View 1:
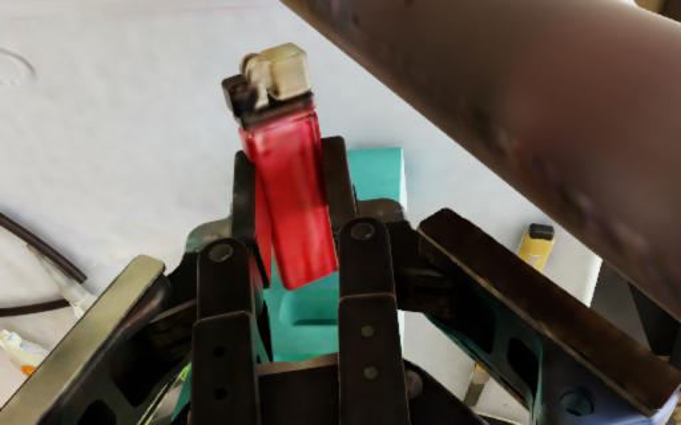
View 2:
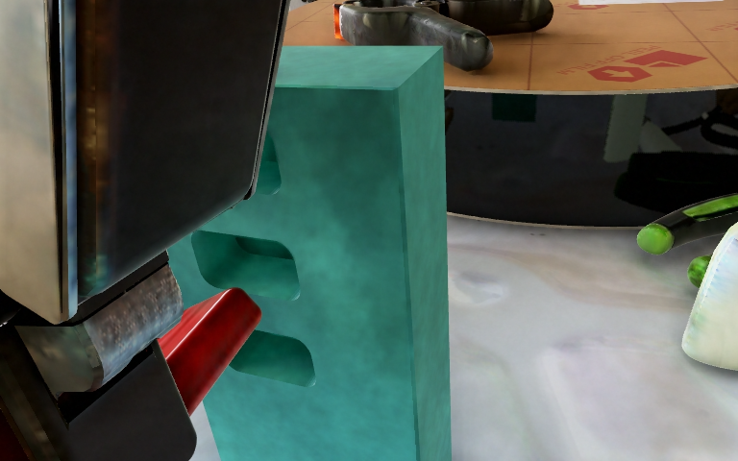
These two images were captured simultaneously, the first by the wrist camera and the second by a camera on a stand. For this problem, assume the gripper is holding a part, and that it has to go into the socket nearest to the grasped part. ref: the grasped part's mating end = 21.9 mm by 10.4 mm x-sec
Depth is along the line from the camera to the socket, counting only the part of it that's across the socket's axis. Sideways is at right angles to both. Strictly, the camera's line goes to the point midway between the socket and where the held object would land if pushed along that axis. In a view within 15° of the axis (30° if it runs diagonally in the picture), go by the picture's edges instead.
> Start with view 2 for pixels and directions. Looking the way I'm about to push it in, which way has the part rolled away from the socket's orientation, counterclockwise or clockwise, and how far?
Counterclockwise, 31.7°.
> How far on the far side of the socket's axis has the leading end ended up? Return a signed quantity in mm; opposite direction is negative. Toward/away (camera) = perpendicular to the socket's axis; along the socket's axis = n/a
1.7
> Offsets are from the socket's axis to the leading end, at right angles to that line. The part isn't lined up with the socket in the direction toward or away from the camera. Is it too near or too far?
Too far
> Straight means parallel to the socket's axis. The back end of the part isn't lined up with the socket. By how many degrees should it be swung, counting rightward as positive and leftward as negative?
-3.7°
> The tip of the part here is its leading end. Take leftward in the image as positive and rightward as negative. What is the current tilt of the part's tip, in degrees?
3.7°
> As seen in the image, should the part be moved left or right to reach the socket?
Left
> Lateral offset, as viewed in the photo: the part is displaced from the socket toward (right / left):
Right
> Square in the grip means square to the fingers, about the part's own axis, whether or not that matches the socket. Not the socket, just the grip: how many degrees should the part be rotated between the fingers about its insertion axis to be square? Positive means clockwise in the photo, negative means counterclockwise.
21.1°
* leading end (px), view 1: [311, 275]
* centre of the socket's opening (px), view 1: [319, 307]
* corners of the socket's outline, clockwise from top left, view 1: [284, 290], [361, 288], [357, 325], [276, 326]
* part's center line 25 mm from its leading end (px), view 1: [296, 216]
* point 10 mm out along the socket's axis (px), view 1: [314, 287]
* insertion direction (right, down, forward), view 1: [0.14, 0.76, 0.63]
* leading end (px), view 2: [226, 309]
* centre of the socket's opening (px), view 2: [244, 265]
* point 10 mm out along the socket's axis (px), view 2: [220, 290]
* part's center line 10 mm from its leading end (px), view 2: [201, 340]
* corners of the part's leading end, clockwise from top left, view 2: [185, 307], [241, 279], [269, 311], [211, 335]
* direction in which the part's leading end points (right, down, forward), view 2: [0.33, -0.55, 0.77]
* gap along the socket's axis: 11.5 mm
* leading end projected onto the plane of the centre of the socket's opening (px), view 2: [253, 280]
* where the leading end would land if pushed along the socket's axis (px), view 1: [316, 298]
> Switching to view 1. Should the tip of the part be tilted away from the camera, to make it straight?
Yes
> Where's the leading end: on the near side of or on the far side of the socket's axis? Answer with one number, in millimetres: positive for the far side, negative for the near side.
4.1
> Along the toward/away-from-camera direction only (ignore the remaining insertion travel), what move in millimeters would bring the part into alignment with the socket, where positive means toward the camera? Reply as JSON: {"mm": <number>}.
{"mm": 4.1}
